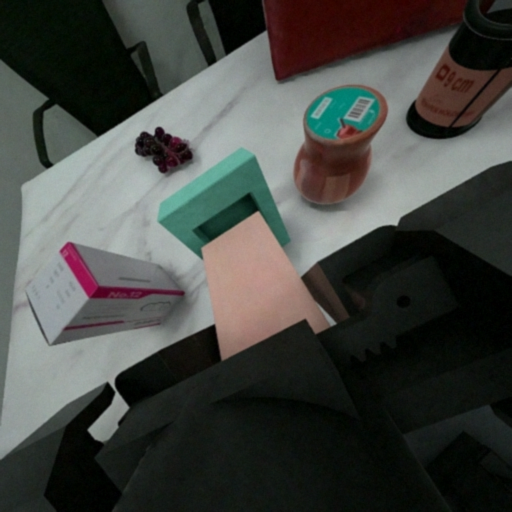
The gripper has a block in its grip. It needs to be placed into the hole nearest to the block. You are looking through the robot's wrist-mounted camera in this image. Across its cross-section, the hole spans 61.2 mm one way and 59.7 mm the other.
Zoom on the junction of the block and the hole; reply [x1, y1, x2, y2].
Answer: [140, 70, 400, 330]
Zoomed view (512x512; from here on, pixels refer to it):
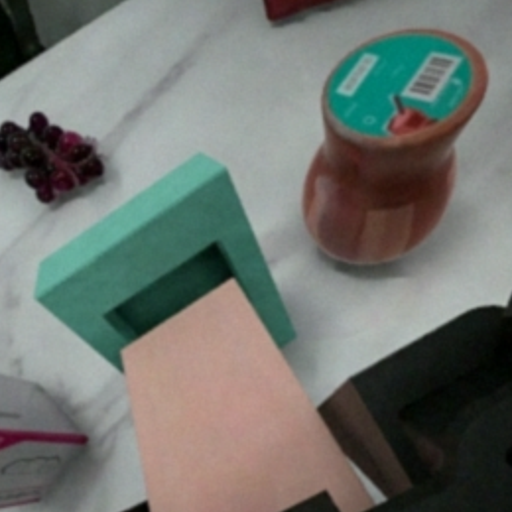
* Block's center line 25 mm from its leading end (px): [222, 385]
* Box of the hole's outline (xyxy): [101, 236, 267, 387]
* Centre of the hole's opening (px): [194, 323]
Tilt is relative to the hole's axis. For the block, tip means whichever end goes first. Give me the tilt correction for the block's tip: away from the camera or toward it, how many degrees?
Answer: Away from the camera, 7°
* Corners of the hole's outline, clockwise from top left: [101, 316], [220, 236], [267, 329], [175, 387]
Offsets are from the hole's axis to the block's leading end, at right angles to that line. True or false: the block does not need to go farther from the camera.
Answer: True
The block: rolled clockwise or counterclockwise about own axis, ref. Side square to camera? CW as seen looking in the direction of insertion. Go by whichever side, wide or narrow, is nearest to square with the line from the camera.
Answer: Counterclockwise
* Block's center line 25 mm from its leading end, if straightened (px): [223, 380]
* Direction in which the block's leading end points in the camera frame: [-0.33, -0.72, 0.61]
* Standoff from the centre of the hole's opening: 7.3 mm
